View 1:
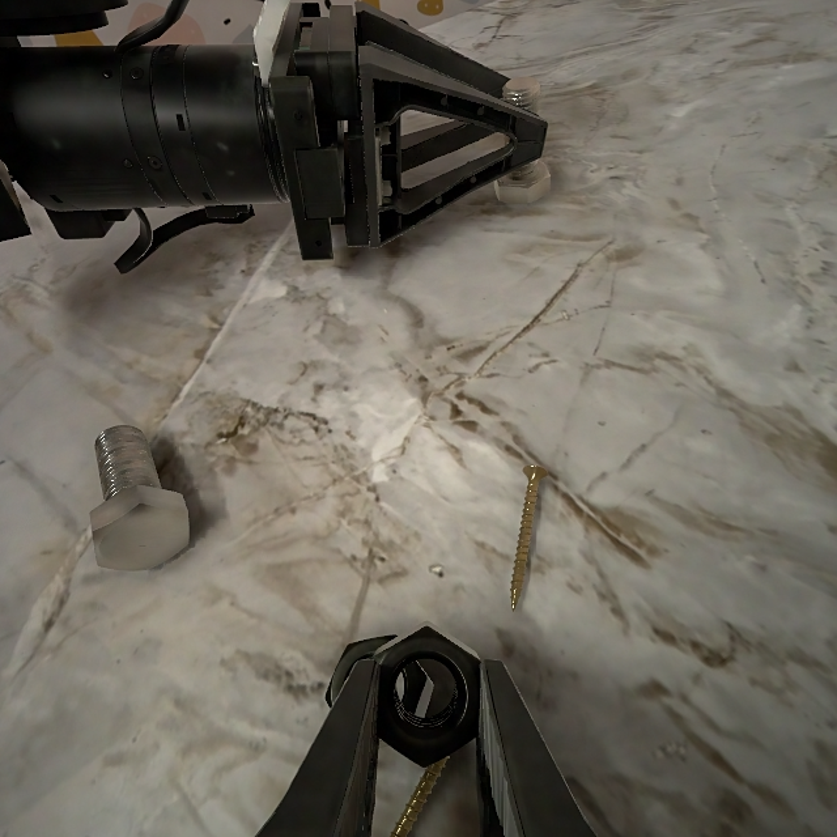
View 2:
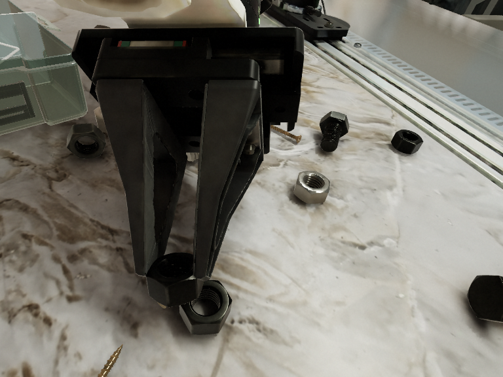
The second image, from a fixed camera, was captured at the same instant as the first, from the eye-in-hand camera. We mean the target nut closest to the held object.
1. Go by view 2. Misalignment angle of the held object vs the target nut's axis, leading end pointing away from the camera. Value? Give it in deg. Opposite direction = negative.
-22.0
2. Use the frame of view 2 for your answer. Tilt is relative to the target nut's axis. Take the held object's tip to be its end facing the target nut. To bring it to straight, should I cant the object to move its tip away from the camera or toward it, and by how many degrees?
Tip away from the camera, 22.0°
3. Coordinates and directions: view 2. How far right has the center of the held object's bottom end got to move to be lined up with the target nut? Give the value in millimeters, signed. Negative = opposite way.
12.3
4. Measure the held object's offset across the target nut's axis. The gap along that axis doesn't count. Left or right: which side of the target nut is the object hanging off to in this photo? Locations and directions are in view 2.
left
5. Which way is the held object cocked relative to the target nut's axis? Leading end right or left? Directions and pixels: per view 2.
Right
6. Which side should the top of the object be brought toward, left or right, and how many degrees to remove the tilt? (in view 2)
Right, 4.2°
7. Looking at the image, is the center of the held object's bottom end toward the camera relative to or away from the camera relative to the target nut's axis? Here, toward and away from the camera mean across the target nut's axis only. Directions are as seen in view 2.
Away
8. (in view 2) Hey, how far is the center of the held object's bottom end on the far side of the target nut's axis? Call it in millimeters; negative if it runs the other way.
2.5
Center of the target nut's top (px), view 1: (374, 687)
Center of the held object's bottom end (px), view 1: (425, 681)
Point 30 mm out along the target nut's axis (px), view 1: (333, 657)
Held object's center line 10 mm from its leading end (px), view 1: (425, 693)
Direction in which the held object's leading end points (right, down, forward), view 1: [0.02, 0.28, 0.96]
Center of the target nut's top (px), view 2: (206, 300)
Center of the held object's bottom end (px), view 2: (177, 288)
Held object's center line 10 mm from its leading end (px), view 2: (175, 269)
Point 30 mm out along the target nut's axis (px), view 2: (209, 262)
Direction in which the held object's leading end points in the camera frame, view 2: [0.00, 0.93, 0.38]
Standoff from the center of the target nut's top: 6.6 mm
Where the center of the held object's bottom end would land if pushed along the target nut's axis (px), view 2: (178, 296)
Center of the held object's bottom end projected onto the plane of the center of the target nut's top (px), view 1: (430, 687)
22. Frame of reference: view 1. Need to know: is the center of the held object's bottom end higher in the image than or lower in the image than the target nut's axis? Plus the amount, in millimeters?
Lower, 0.4 mm
